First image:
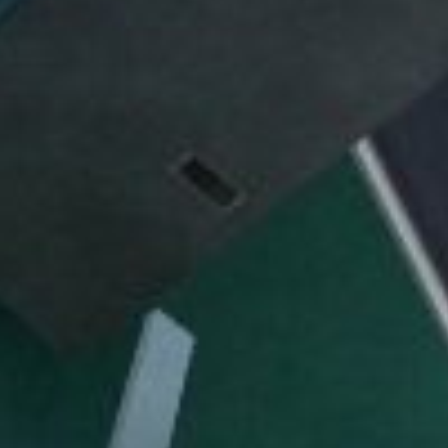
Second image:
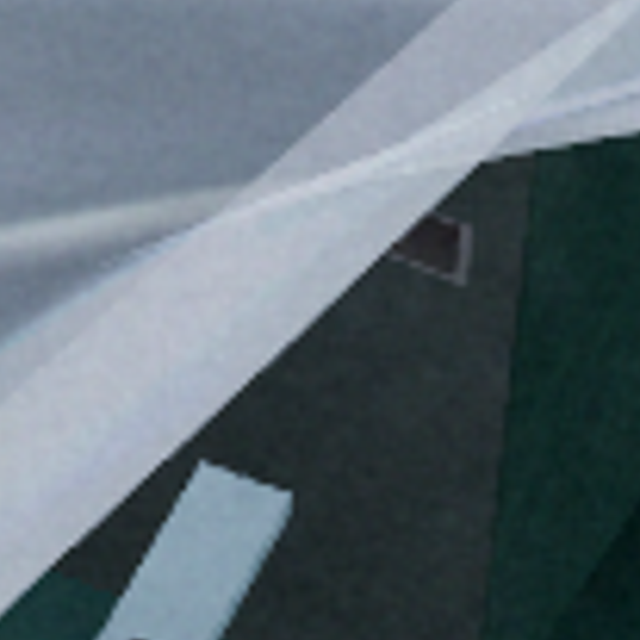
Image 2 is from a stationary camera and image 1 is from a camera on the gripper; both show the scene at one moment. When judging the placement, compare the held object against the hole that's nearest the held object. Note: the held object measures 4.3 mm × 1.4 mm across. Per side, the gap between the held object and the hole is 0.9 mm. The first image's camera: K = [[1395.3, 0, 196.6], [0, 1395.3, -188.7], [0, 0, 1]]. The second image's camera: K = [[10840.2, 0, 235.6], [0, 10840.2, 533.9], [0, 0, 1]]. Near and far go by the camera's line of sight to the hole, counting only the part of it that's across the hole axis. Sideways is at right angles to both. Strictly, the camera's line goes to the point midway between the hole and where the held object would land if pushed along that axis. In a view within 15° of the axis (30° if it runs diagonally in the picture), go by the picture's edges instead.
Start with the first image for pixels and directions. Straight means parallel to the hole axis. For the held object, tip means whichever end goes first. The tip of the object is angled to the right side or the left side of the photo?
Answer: It is angled to the left side.
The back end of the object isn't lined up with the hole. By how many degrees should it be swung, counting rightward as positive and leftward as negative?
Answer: -5°
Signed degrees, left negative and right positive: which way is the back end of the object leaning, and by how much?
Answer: +5°
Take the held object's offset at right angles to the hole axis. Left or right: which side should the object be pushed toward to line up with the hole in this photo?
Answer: left
